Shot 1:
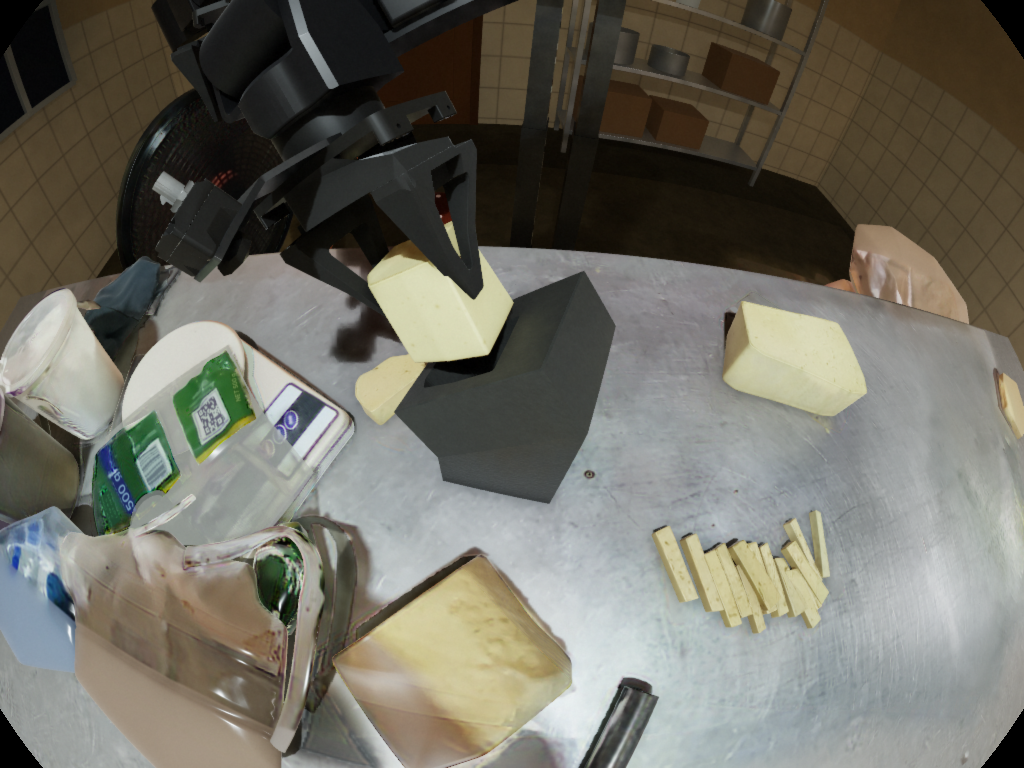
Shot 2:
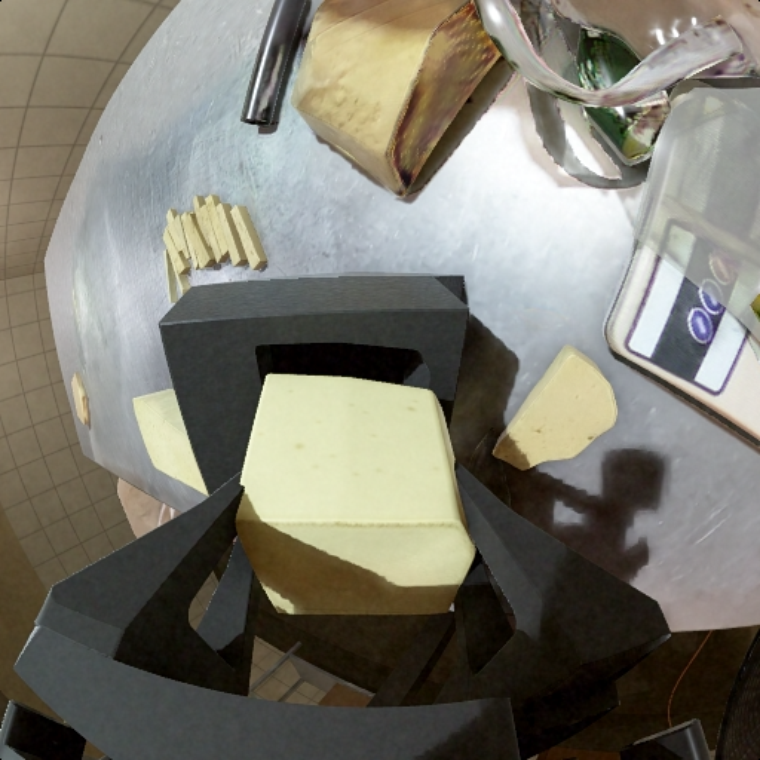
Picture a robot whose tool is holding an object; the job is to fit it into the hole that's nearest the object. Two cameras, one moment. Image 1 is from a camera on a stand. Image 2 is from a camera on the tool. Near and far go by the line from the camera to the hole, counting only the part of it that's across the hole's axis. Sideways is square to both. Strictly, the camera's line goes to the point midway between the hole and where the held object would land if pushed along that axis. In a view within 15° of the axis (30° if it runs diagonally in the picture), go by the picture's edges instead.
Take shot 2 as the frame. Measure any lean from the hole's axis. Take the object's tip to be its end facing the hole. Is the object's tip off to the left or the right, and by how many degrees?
The right, 9°
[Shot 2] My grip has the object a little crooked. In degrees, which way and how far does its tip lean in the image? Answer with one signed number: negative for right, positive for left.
-9°
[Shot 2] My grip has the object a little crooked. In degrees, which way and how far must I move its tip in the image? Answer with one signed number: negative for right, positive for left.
9°
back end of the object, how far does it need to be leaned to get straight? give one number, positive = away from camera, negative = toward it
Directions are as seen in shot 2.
+2°
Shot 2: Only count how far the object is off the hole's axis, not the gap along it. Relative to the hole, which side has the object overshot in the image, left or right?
Right
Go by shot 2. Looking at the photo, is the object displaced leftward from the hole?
No
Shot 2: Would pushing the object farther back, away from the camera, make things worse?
Yes
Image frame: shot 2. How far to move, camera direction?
8.1 mm toward the camera.
